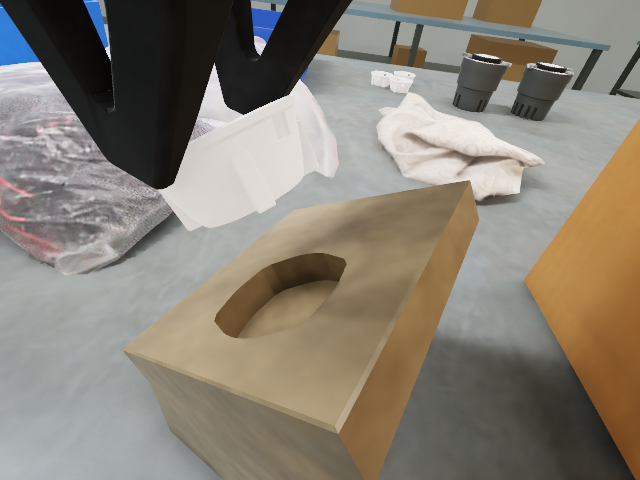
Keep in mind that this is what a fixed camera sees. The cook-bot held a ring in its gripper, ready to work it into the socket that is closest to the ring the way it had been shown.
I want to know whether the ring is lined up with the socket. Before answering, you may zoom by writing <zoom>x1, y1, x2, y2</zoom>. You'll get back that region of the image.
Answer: <zoom>120, 100, 420, 400</zoom>
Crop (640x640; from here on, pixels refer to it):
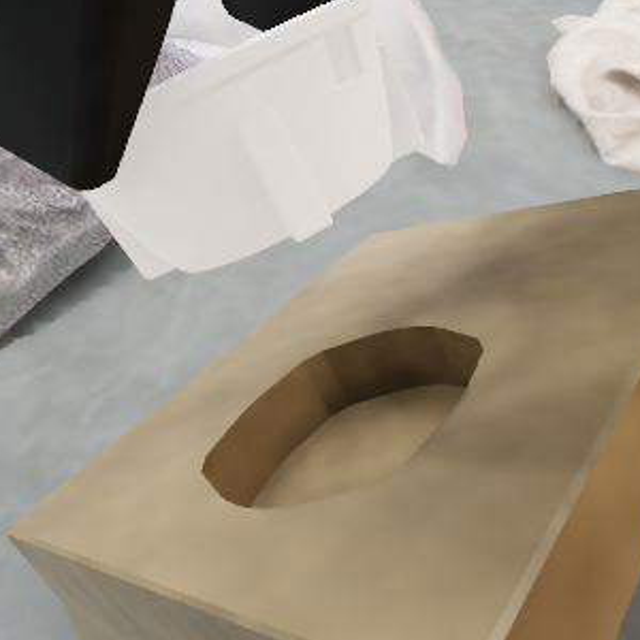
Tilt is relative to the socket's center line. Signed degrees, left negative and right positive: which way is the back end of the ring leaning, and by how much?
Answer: -2°
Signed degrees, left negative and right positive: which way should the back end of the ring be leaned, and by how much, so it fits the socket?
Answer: +2°
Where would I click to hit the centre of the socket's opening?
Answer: [341, 404]
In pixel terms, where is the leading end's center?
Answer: [286, 210]
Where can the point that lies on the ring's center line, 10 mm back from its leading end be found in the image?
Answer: [243, 132]
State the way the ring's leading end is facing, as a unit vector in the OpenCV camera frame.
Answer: [0.42, 0.83, 0.37]
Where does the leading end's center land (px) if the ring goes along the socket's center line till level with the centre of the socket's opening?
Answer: [372, 380]
